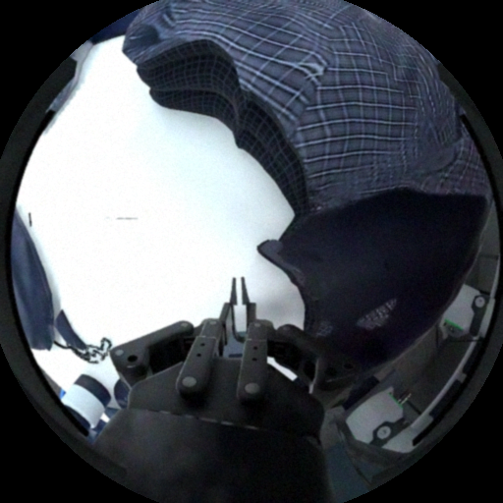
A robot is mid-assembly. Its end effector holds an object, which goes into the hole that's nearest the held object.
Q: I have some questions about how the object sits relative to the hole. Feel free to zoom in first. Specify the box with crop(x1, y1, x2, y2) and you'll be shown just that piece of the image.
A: crop(200, 240, 330, 370)
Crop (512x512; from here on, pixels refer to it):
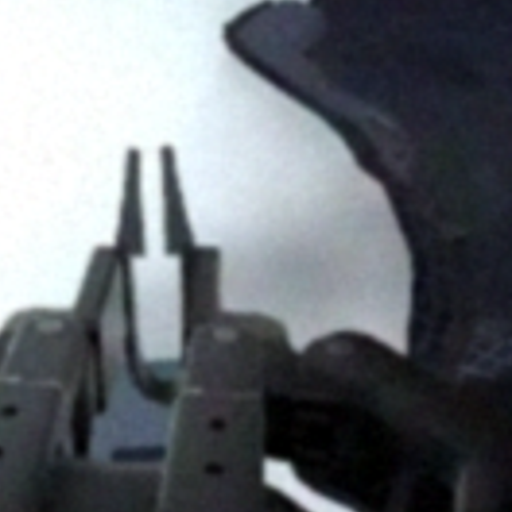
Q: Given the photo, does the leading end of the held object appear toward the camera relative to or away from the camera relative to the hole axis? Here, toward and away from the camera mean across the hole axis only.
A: toward
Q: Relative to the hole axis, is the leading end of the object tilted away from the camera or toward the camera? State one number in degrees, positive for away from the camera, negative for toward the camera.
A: 15
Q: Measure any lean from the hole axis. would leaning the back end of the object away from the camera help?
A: yes
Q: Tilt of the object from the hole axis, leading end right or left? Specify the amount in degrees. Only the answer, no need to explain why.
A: right, 1°
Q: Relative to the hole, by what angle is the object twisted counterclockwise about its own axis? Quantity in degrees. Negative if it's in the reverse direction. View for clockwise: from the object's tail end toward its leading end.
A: -11
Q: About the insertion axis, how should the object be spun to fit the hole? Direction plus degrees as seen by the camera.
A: CCW 11°
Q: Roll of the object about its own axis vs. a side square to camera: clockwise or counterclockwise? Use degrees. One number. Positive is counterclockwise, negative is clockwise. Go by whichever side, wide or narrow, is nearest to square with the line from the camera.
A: -8
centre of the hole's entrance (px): (150, 460)
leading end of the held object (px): (164, 396)
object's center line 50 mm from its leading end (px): (155, 253)
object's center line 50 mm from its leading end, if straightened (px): (156, 223)
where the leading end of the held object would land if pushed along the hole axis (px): (168, 467)
